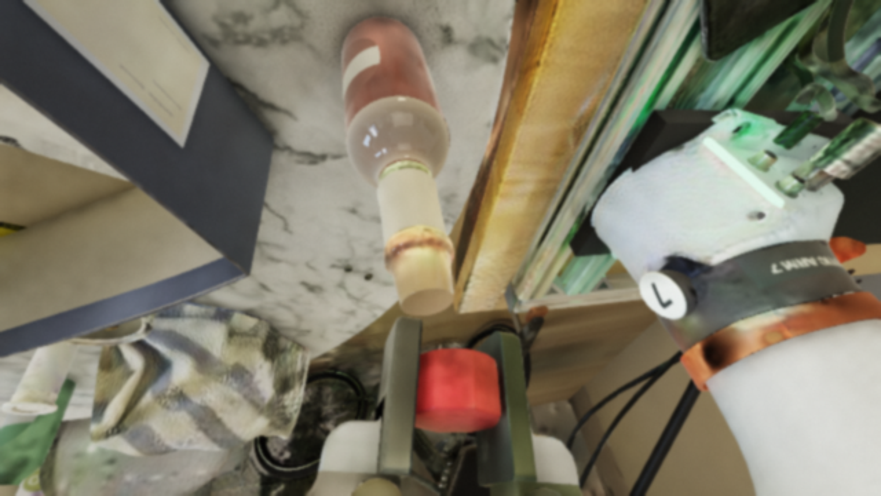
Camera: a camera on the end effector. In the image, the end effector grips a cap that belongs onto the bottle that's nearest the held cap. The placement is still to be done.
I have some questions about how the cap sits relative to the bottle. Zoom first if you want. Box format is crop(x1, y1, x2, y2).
crop(320, 170, 610, 460)
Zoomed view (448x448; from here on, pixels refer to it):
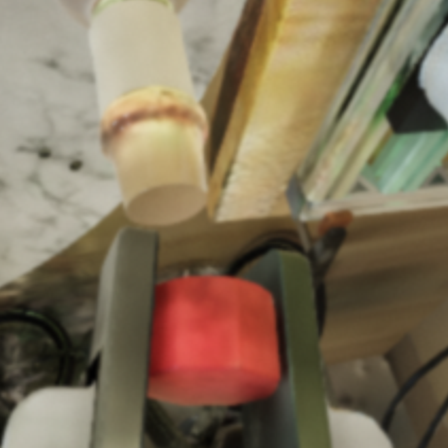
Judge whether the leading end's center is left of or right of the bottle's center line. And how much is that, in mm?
right, 3.9 mm
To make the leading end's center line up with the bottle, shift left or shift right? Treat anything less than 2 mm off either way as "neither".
left
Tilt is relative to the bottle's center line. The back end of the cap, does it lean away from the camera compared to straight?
No
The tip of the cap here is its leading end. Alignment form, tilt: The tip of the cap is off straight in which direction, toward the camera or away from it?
The tip is off straight by 3° away from the camera.
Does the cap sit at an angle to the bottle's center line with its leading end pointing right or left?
right
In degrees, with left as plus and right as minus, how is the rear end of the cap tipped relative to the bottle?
+11°
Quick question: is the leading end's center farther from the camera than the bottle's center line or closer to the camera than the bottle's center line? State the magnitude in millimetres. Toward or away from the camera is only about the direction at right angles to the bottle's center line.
closer, 5.9 mm
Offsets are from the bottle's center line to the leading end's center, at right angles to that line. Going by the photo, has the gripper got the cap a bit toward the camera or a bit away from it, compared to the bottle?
A bit toward the camera, 5.9 mm.
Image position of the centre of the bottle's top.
x=167, y=206
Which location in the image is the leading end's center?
x=206, y=303
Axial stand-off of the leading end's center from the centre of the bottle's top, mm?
24.7 mm
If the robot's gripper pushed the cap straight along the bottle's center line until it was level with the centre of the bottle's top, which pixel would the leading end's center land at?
x=182, y=188
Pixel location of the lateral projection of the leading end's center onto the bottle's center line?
x=187, y=318
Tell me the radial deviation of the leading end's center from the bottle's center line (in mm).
7.1 mm
